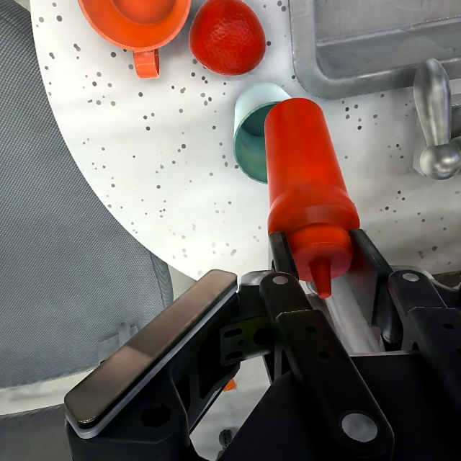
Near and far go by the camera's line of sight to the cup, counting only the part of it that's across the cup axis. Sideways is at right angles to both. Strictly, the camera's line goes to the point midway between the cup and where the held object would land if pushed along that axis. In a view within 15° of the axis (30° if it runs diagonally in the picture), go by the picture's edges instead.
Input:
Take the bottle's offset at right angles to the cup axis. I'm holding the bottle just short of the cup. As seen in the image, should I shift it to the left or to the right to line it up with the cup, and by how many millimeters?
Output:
To the left, 13.5 mm

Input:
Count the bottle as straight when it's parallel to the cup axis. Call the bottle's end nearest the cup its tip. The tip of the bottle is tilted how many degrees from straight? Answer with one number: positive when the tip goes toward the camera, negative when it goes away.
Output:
+16°

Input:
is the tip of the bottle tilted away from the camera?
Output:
no

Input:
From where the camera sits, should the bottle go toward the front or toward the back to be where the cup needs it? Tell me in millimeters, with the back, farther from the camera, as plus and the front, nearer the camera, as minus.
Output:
+9.5 mm

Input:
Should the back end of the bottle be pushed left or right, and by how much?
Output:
Right, 10°

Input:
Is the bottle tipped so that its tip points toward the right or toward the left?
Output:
Its tip points toward the right.
